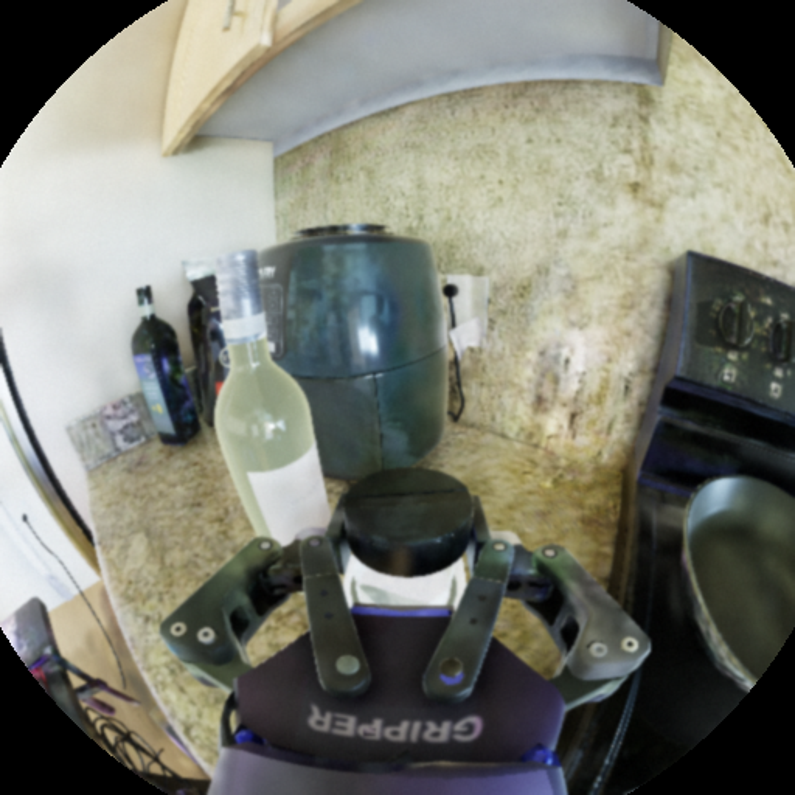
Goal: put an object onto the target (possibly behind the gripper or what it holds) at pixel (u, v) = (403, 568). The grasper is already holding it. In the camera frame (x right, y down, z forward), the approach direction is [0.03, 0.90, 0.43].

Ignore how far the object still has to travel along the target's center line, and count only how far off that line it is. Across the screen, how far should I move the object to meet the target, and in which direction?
2.6 mm to the left
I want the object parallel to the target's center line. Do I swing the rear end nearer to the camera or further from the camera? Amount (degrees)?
9 degrees nearer
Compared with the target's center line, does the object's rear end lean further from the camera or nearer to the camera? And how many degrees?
9 degrees further
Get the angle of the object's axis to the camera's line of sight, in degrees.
48
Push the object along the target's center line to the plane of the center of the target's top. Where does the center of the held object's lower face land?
x=408, y=557
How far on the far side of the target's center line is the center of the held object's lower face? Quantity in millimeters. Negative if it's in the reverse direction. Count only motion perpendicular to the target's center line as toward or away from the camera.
+6.6
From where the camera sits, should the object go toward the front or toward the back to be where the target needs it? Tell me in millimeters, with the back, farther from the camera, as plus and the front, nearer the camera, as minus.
-6.6 mm
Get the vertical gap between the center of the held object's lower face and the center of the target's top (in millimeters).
20.1
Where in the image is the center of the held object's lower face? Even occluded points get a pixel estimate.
x=408, y=532
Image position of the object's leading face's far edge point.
x=407, y=498
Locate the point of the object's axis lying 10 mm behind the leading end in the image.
x=408, y=515
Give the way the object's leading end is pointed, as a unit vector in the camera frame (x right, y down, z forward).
[0.02, 0.96, 0.30]
